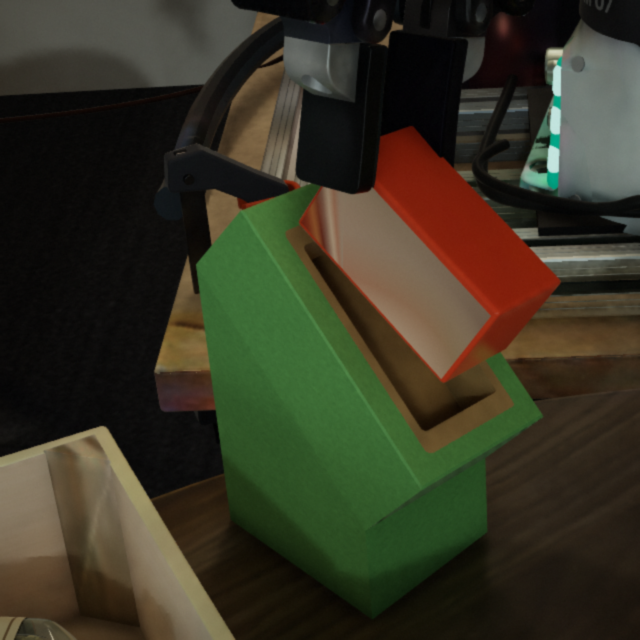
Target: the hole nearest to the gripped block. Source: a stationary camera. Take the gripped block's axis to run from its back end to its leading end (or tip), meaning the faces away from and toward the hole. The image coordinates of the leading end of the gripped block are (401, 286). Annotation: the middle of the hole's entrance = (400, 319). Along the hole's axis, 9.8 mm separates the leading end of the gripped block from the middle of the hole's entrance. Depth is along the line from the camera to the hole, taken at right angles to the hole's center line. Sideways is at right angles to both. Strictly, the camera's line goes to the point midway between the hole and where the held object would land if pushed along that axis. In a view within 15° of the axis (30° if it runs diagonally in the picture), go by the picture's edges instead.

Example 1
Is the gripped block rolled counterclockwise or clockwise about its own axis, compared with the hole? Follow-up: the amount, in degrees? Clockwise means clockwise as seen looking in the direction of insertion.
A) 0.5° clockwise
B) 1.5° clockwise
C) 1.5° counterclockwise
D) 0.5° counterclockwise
C
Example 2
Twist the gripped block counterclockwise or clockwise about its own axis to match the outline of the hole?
Clockwise
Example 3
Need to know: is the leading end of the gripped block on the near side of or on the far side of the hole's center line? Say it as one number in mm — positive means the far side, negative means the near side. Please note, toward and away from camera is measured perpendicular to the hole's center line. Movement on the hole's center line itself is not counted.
-0.6
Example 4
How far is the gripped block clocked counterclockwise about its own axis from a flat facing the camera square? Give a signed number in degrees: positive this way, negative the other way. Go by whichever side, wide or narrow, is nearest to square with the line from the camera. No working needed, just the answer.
-19.6
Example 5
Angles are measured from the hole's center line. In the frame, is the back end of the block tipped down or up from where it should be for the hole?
up
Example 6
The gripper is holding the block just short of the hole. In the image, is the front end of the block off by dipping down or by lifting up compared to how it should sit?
down
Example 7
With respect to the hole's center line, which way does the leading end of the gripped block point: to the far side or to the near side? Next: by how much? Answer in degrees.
7.7° to the near side
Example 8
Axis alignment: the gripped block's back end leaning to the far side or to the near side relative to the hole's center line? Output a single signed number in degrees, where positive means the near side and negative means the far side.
-7.7
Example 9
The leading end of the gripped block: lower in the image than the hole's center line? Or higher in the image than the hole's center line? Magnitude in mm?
6.4 mm higher
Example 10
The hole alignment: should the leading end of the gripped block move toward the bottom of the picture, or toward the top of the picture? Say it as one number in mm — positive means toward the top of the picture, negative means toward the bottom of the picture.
-6.4
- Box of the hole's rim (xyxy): [302, 213, 496, 432]
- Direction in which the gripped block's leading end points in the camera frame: [-0.42, 0.63, 0.66]
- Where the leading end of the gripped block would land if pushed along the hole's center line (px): (383, 303)
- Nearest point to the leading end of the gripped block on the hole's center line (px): (418, 303)
